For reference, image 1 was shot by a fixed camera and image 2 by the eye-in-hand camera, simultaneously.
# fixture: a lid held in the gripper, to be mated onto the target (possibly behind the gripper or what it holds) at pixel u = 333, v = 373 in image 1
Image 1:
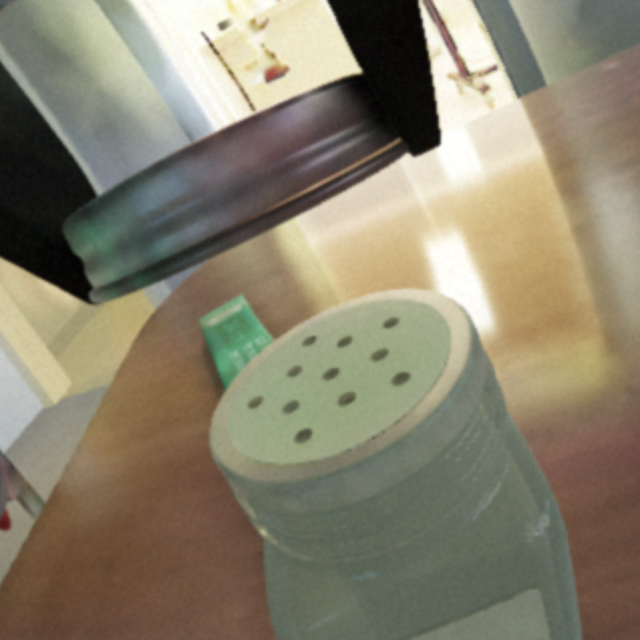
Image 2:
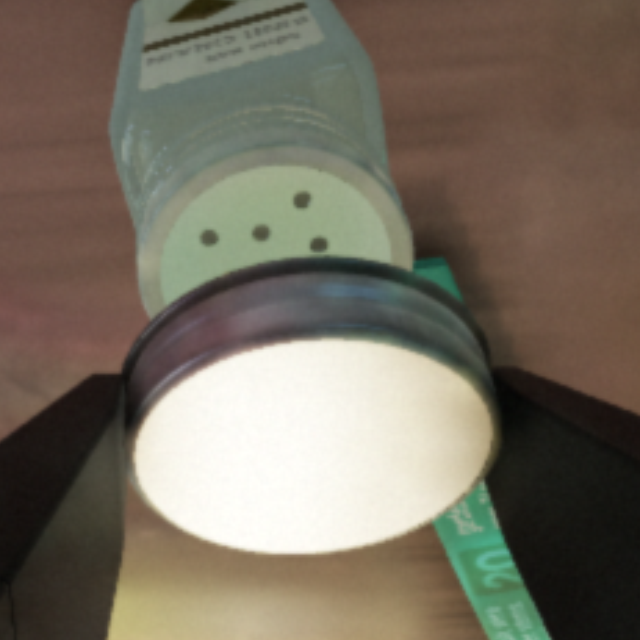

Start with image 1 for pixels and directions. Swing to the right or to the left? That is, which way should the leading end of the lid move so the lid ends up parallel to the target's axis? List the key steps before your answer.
Leading end at (253, 222)
10 mm back along its center line: (216, 150)
If it were straight, that would be at (211, 154)
The difference has a component of 6.7 px to the right
At about 8.05 px/mm, that's 6.7 / 8.05 = 0.8 mm
Its tail end leans asin(0.8 / 10) = 5° that way, so its leading end points to the left
Answer: Right
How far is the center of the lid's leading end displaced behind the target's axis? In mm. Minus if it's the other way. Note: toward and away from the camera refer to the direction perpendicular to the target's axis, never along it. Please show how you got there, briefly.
Image 1: leading end at (253, 222), target at (333, 373)
Image 2: leading end at (300, 391), target at (276, 274)
Let g be the gap along the axis, d the offset away from image 1's camera, and s the offset to the right in image 1
s ≈ 0.5 mm
In image 1 it looks 20.9 mm out along the axis: 0.87 g + 0.5 d = 20.9
In image 2 it looks 14.7 mm out along the axis: 0.51 g + 0.85 d + 0.11 s = 14.7
Solving: g = 21.6 mm, d = 4.3 mm
Answer: 4.3
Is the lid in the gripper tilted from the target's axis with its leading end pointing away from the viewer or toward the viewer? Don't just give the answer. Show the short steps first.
If it were straight, the lid would be seen about 75° from end-on
It's seen about 86° from end-on
Its tail end leans 86 - 75 = 11° away from the viewer, so its leading end points toward the viewer
Answer: Toward
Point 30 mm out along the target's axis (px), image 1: (218, 173)
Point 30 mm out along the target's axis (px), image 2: (303, 406)
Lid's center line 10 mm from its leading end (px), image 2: (309, 457)
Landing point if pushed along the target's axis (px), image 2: (282, 299)
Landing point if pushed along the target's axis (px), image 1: (329, 358)
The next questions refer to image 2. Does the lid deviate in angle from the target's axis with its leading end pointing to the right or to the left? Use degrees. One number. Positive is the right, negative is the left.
3
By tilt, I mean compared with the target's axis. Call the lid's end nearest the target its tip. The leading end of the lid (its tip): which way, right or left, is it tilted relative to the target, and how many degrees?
Right, 3°
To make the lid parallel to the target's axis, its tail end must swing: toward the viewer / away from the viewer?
Toward
